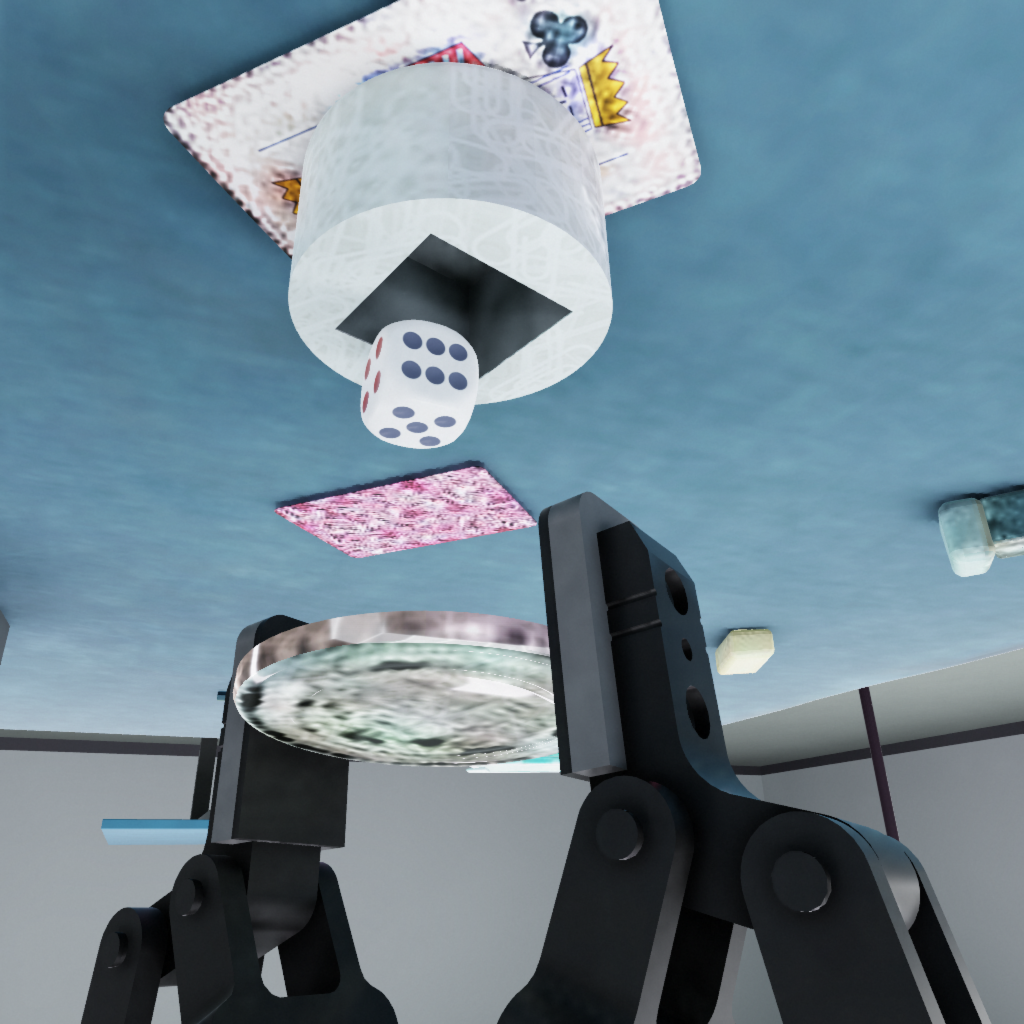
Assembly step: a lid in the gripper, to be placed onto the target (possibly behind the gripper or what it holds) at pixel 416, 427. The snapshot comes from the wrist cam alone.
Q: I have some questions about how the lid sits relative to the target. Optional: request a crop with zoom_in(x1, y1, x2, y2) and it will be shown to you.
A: zoom_in(170, 260, 740, 830)
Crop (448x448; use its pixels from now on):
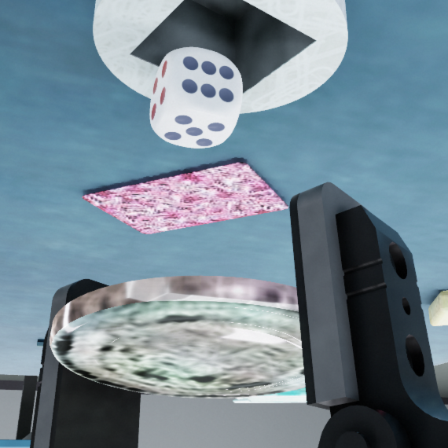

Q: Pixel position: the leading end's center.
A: [208, 340]

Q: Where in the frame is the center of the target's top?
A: [193, 131]

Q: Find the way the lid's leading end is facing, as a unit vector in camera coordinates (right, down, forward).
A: [-0.01, -0.84, 0.53]

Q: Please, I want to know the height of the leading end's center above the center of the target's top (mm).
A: 46.8

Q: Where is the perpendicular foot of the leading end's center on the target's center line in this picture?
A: [186, 338]

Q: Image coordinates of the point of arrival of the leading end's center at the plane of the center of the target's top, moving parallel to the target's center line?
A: [213, 135]

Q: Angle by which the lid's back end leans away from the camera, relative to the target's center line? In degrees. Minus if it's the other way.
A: -8

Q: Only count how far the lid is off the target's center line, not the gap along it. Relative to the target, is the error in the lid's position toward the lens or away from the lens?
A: Away from the lens

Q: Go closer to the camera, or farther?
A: Closer.

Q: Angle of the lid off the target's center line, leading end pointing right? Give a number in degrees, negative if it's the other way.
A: 1

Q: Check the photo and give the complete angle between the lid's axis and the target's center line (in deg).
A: 8

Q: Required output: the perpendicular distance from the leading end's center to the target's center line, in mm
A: 4.6
